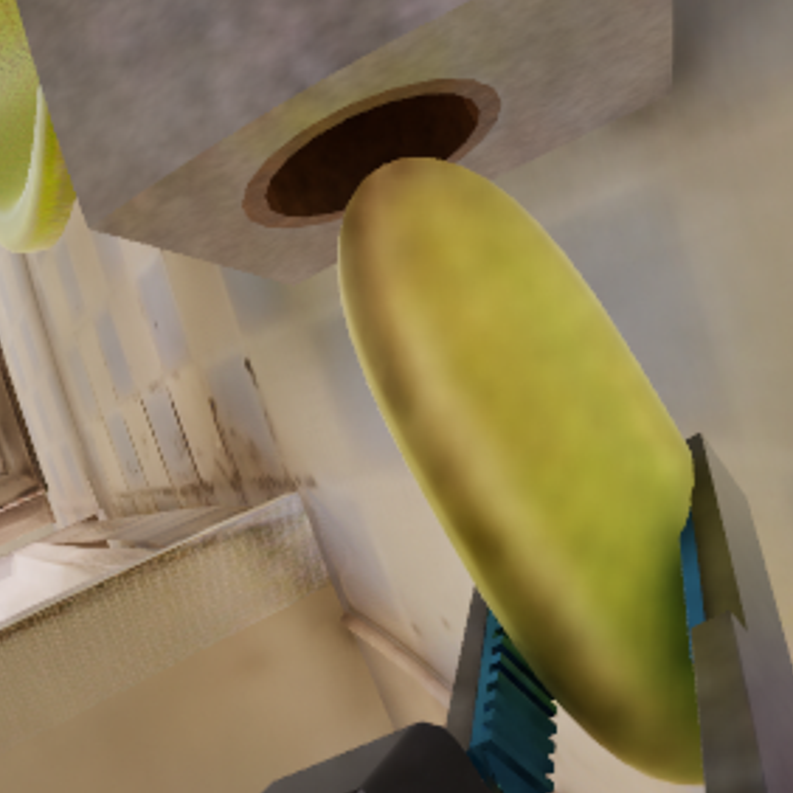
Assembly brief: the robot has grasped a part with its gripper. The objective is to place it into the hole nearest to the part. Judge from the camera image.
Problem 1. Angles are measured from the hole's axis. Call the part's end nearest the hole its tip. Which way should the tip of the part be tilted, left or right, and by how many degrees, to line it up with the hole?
Right, 4 degrees
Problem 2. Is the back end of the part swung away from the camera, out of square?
No
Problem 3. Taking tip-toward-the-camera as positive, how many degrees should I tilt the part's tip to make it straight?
5 degrees
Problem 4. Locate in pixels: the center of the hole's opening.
(373, 159)
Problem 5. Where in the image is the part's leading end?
(386, 173)
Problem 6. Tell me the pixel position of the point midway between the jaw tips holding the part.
(611, 527)
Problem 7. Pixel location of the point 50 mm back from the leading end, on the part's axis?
(515, 401)
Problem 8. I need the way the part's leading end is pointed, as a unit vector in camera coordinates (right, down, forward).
[-0.49, -0.87, 0.06]
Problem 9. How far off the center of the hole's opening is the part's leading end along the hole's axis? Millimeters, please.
3.5 mm
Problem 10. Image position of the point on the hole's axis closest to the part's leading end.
(381, 174)
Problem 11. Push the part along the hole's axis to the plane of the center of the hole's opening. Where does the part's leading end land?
(379, 157)
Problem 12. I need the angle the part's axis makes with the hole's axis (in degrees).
6 deg
